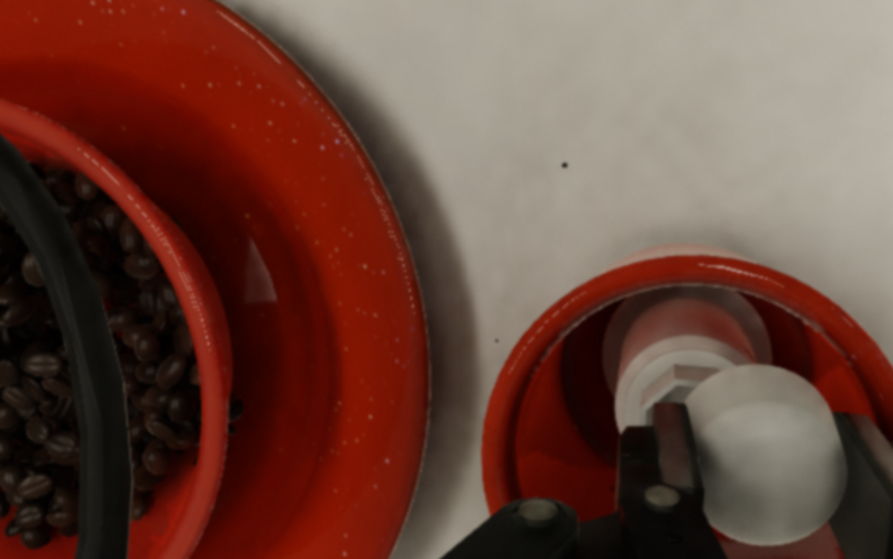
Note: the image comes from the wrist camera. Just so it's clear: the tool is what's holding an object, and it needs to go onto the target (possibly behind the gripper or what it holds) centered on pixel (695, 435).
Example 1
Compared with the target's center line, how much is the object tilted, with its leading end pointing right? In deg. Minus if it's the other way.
-1
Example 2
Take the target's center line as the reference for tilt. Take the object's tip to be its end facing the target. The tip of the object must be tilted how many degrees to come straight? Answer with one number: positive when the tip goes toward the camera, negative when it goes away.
-9°
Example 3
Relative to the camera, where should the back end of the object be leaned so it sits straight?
Toward the camera
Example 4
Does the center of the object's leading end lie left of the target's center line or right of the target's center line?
right
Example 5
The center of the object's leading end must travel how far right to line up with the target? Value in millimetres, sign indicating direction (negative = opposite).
-11.9
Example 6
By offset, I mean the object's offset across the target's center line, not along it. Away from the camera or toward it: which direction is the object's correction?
Away from the camera.
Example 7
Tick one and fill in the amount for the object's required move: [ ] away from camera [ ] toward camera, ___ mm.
Away from camera, 2.8 mm
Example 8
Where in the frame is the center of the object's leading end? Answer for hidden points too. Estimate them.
[753, 437]
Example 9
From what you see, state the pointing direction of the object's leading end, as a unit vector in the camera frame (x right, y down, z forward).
[0.09, -0.25, 0.96]
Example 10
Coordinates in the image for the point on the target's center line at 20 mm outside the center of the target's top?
[699, 471]
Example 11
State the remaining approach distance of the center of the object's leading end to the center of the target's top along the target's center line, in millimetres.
14.4 mm
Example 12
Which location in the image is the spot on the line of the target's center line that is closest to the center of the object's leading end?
[697, 460]
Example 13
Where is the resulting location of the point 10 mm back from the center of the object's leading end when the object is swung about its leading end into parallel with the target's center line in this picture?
[759, 456]
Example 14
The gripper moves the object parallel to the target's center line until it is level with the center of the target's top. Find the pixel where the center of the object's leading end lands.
[746, 414]
